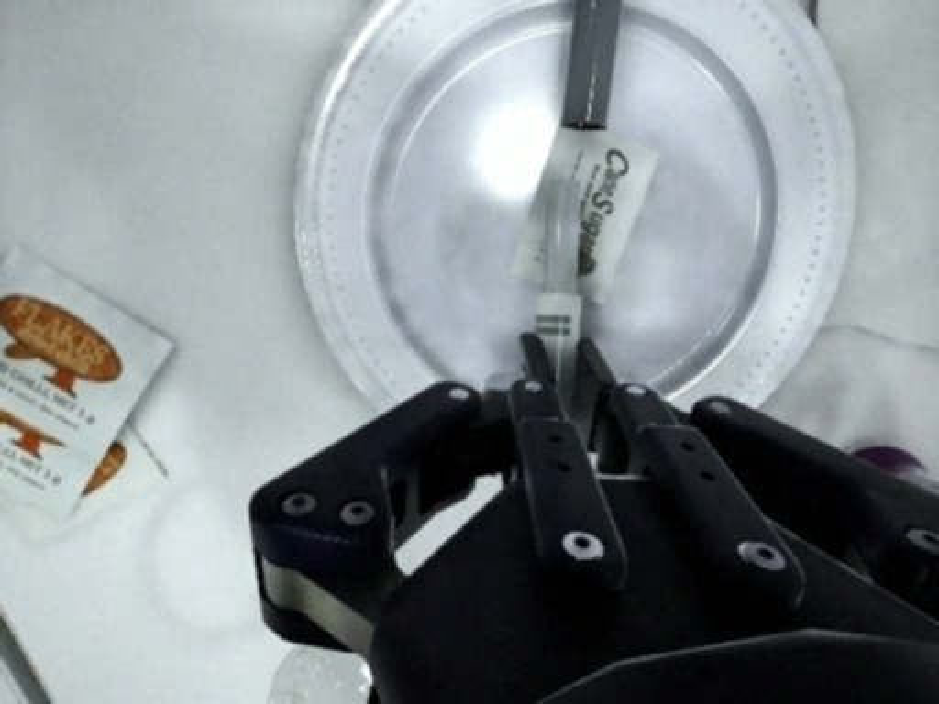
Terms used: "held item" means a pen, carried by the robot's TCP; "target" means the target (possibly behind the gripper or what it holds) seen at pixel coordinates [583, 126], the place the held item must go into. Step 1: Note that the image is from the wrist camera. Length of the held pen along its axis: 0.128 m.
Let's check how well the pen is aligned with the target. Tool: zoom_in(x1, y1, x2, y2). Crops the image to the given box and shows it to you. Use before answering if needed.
zoom_in(460, 30, 710, 280)
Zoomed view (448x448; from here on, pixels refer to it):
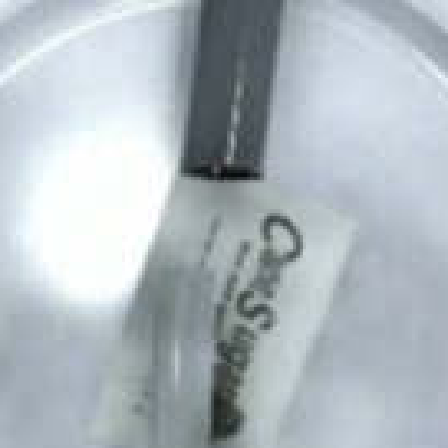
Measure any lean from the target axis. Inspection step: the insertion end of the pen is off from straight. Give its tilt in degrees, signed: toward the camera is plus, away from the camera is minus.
-14.7°
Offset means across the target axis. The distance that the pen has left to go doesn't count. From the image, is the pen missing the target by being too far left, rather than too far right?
Yes
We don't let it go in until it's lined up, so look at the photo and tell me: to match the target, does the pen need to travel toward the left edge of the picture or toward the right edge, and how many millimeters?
Toward the right edge, 3.9 mm
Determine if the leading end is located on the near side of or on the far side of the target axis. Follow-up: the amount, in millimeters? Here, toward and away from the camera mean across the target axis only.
Can't tell exactly from this view: somewhere between 12.0 mm to the near side and 4.0 mm to the far side. A closer look or another angle would help.
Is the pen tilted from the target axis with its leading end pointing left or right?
Left
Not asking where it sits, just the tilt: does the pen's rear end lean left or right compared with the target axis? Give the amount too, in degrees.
Right, 3.7°
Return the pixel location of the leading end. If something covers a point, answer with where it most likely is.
(186, 275)
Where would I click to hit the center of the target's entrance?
(221, 173)
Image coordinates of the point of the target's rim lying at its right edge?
(261, 175)
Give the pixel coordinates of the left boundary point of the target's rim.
(181, 171)
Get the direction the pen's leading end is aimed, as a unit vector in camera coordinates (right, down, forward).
[0.05, -1.00, -0.02]
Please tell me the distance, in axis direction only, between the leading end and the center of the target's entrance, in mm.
17.7 mm
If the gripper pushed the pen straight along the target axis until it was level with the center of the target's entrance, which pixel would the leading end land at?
(198, 169)
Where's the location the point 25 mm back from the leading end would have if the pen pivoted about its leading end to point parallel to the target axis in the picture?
(170, 414)
